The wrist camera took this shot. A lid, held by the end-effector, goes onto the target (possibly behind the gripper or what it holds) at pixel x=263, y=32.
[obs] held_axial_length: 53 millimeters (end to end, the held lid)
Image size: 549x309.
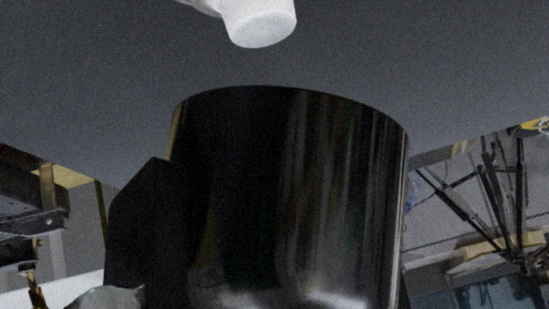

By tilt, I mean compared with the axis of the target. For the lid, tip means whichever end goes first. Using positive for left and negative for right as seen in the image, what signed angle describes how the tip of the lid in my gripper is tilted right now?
-20°

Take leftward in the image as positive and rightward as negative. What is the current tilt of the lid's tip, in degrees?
-20°

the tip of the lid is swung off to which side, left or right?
right

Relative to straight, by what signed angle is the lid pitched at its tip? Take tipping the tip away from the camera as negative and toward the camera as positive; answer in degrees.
-3°

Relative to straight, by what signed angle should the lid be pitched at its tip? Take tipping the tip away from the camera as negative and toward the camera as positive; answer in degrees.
+3°

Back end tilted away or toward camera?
toward
